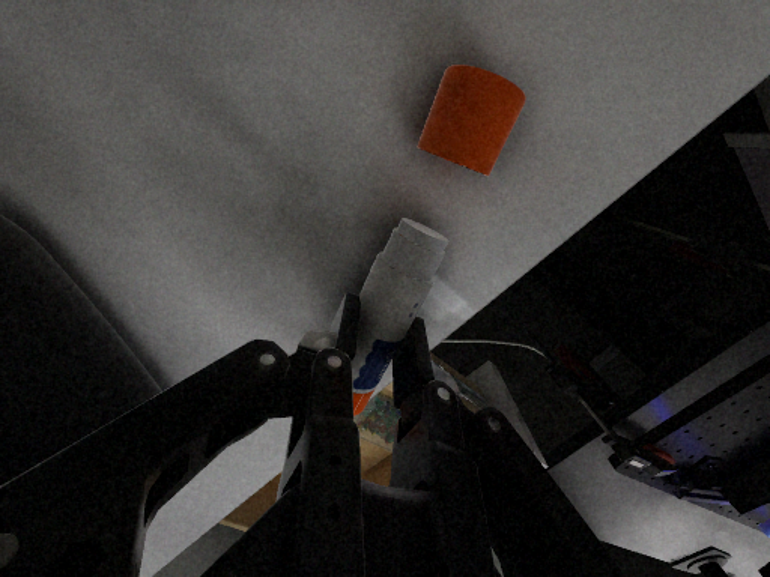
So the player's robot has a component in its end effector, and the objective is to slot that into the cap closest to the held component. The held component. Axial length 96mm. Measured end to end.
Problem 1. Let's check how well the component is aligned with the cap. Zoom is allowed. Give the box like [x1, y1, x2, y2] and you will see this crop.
[280, 80, 560, 360]
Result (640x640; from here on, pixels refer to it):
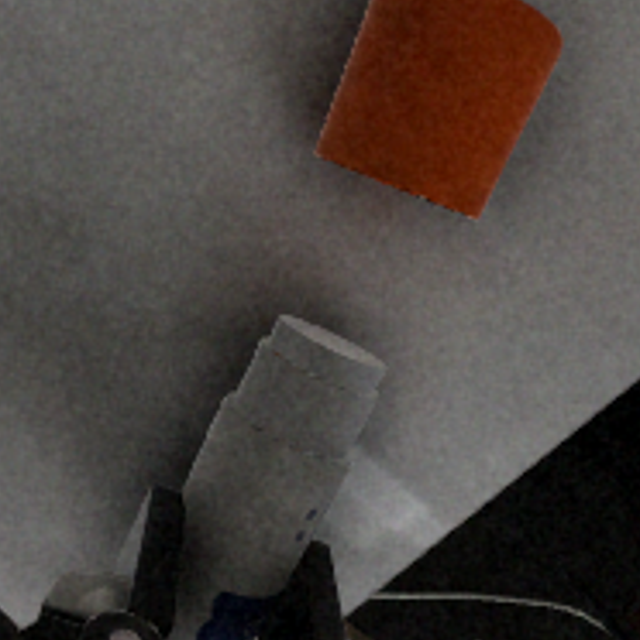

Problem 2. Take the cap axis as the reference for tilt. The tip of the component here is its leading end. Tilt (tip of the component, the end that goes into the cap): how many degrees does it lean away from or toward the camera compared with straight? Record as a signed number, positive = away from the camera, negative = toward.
5.3°

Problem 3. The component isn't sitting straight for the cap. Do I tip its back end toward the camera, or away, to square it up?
Away

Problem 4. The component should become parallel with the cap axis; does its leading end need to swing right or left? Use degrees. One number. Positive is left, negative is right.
3.4

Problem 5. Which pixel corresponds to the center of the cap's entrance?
(395, 187)

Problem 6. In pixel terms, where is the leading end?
(333, 341)

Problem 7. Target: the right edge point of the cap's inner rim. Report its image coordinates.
(469, 216)

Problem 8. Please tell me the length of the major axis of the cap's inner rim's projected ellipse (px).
159 px

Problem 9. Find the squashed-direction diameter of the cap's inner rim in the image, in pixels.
2 px

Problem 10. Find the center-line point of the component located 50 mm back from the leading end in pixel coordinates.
(221, 563)

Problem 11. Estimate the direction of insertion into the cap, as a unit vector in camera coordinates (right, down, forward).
[0.34, -0.83, -0.44]

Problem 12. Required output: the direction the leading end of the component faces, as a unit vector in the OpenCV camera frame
[0.41, -0.84, -0.36]

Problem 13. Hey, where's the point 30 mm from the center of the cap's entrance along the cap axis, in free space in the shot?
(319, 363)

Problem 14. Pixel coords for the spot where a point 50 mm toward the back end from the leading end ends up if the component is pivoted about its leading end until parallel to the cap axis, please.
(239, 558)

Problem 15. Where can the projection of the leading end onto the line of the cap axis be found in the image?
(327, 343)

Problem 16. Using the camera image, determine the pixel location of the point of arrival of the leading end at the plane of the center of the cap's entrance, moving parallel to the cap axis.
(399, 189)

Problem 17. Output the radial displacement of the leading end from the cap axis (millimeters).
3.5 mm
